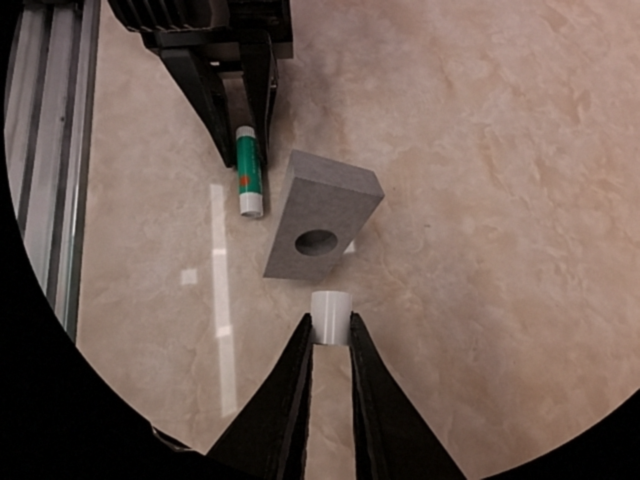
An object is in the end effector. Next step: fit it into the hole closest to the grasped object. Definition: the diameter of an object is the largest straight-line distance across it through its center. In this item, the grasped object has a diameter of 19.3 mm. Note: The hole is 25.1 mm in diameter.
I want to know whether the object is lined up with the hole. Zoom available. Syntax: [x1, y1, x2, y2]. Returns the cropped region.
[170, 200, 390, 420]
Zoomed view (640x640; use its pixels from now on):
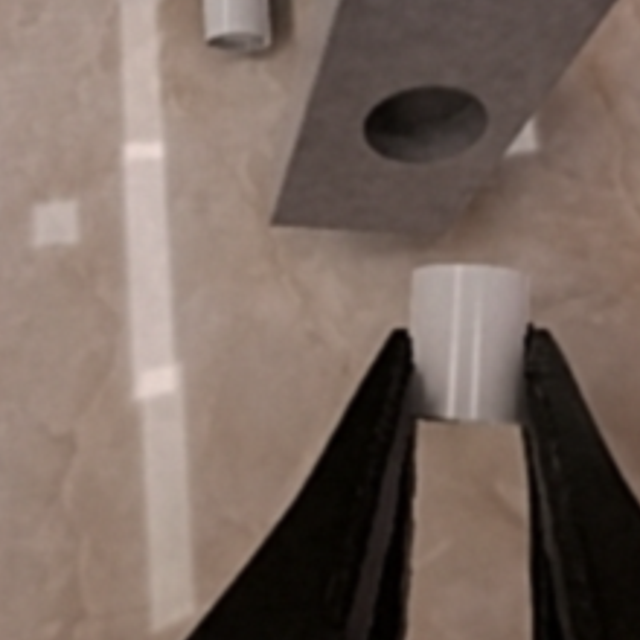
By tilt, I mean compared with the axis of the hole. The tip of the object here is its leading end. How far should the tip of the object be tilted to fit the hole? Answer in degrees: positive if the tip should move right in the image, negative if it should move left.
-11°
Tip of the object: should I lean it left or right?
Left.
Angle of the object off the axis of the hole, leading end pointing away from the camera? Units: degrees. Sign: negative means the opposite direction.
-14
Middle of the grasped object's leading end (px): (470, 275)
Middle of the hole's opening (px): (426, 127)
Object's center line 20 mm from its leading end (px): (466, 406)
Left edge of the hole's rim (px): (364, 136)
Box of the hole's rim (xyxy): [363, 85, 488, 163]
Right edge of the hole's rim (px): (488, 117)
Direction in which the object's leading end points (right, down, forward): [0.05, -0.91, 0.40]
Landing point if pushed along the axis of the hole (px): (445, 123)
